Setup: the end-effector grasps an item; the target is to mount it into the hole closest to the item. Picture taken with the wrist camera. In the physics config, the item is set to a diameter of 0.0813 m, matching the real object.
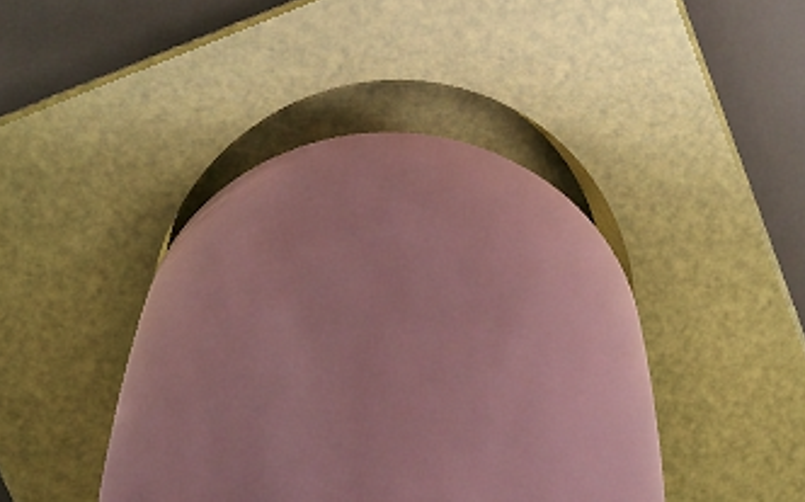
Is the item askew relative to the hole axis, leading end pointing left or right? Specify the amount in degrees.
right, 9°
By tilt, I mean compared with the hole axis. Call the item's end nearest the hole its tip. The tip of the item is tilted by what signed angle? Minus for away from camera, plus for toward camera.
+11°
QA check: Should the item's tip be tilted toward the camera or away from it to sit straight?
The tip should be tilted 11° away from the camera.
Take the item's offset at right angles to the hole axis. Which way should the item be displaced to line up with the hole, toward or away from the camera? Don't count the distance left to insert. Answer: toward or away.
toward
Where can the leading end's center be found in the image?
(391, 365)
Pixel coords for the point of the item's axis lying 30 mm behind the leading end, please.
(386, 472)
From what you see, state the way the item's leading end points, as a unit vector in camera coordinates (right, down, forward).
[-0.01, -0.32, 0.95]
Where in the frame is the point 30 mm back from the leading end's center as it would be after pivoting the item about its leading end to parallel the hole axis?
(407, 427)
